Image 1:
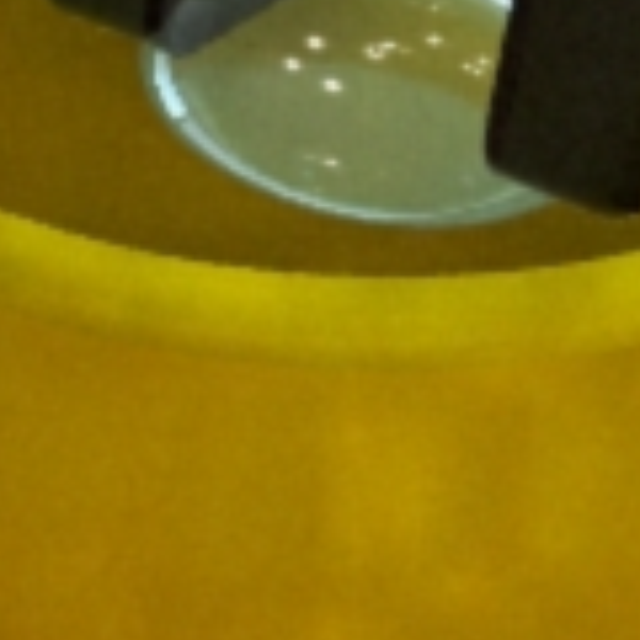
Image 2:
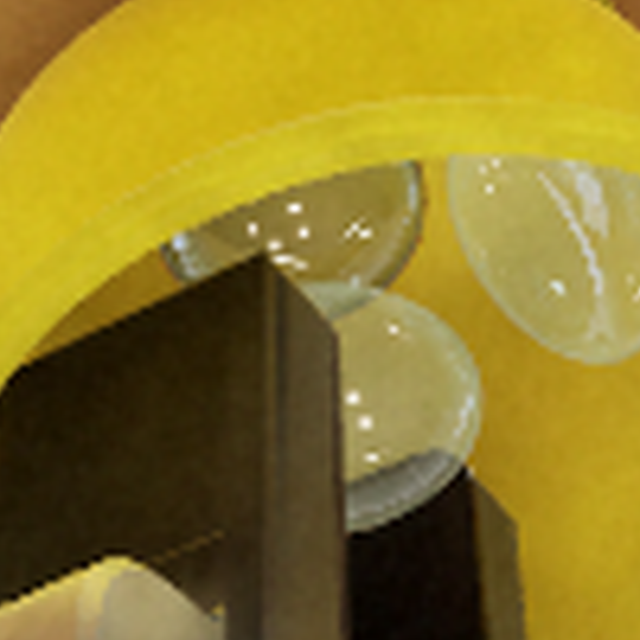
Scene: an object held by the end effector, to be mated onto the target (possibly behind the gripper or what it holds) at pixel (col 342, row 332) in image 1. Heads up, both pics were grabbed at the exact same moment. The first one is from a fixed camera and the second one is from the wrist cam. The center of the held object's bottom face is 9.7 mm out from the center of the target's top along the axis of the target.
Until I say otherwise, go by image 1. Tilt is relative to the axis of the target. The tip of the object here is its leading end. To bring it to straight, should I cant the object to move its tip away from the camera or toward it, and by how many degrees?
Tip away from the camera, 5°
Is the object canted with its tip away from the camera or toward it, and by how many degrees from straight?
Tip toward the camera, 5°
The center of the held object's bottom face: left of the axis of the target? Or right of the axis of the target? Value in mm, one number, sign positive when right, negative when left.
0.5
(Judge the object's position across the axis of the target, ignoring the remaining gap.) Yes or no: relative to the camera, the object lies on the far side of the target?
Yes
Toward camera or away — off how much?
0.7 mm away from the camera.
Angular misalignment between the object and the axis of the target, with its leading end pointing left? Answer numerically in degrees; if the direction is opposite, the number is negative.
7
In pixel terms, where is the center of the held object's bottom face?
[365, 138]
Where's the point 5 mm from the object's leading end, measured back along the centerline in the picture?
[384, 38]
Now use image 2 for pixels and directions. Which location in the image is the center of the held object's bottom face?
[322, 377]
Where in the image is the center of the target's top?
[307, 268]
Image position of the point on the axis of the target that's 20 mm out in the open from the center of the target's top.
[366, 493]
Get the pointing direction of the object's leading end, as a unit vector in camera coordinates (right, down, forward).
[-0.04, -0.56, 0.83]
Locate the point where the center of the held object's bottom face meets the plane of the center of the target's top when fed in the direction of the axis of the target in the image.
[296, 273]
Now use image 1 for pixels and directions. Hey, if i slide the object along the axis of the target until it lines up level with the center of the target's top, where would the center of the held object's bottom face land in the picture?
[355, 324]
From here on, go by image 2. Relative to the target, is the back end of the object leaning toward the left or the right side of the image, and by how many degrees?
Toward the left side, 8 degrees
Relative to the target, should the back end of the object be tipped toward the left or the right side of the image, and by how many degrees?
Toward the right side, 8 degrees
